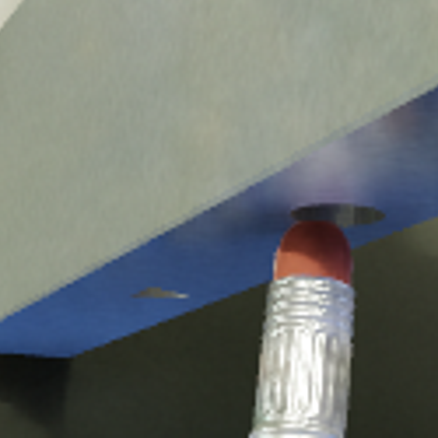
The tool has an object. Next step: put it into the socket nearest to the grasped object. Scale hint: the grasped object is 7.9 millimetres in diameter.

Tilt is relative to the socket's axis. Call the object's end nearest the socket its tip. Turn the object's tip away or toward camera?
toward

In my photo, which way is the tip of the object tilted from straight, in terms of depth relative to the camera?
Away from the camera

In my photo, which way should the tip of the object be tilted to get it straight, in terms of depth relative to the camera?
Toward the camera

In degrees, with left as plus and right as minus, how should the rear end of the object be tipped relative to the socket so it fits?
-3°

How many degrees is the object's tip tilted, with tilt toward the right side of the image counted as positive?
3°

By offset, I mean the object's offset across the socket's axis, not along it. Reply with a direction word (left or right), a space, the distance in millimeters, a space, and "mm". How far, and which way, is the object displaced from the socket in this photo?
left 2 mm

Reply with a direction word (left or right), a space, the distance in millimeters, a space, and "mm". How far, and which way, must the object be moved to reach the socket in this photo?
right 2 mm
